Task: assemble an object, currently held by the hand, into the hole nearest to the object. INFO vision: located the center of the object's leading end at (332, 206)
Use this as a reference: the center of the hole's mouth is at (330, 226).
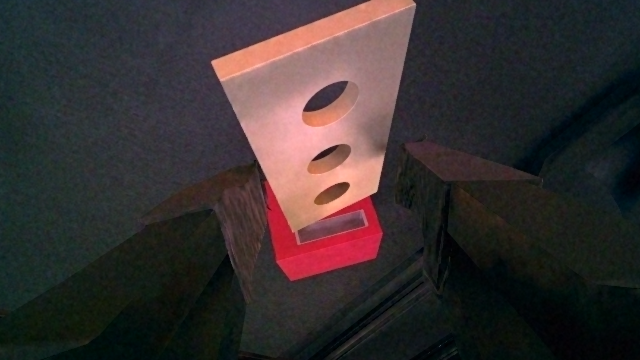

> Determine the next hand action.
Twist the object 12° clockwise, as seen from its rear end. Shift the object 1.8 mm left and 18.4 mm to the far side. Then push it straight in.
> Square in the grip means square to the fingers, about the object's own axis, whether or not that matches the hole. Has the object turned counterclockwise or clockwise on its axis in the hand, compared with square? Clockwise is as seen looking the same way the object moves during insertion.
Counterclockwise
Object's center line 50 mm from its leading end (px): (325, 115)
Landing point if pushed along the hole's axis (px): (338, 261)
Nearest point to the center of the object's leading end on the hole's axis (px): (321, 157)
